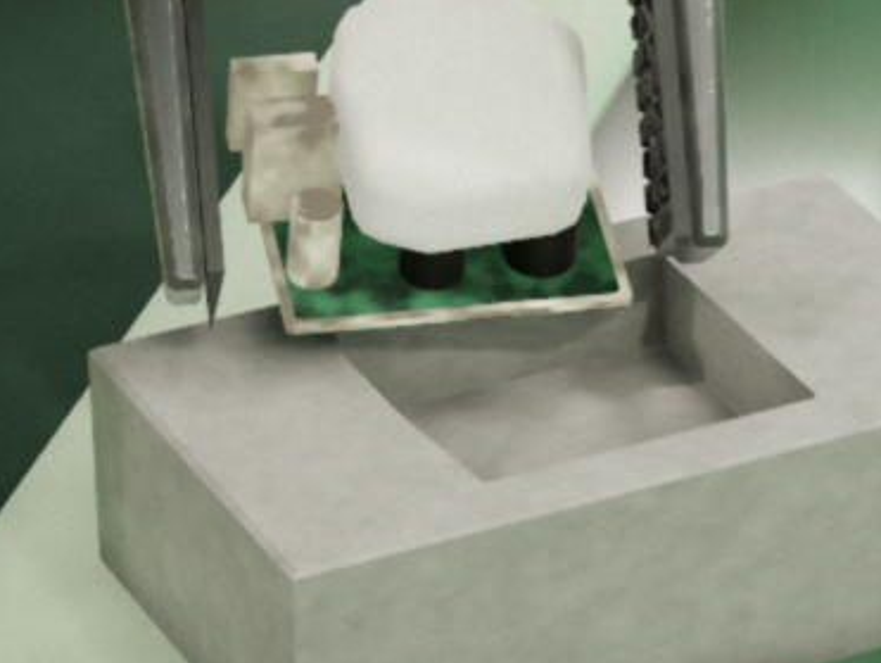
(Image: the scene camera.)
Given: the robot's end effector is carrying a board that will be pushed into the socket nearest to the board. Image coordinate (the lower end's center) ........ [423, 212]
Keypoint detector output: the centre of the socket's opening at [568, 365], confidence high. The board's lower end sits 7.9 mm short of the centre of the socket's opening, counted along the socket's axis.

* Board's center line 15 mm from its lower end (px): [432, 119]
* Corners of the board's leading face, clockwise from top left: [219, 117], [566, 90], [632, 309], [273, 340]
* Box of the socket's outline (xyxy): [323, 252, 818, 486]
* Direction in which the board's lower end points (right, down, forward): [-0.08, 0.69, 0.72]
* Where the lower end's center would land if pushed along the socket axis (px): [424, 271]
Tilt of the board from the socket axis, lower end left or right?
Left
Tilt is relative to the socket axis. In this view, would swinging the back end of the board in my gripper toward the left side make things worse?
No
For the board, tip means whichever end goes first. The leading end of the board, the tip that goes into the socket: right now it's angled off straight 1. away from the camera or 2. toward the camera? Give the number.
1
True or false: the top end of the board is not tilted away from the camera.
True
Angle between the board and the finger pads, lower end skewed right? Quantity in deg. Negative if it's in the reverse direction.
-5.1
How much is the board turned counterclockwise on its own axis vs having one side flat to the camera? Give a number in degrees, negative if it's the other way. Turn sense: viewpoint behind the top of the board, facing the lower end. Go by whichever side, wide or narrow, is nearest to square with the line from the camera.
+14.6
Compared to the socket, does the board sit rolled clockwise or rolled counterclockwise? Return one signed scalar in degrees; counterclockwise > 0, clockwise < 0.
-14.0
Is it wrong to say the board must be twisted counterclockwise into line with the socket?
No
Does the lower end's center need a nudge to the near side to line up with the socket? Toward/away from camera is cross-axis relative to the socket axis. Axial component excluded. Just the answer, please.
Yes
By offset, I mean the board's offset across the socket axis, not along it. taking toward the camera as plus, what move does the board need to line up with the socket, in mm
+23.7 mm
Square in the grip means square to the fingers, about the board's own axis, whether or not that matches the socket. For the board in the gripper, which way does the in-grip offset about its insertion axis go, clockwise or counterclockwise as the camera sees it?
counterclockwise
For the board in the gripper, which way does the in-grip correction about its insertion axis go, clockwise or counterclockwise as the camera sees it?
clockwise
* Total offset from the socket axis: 28.9 mm
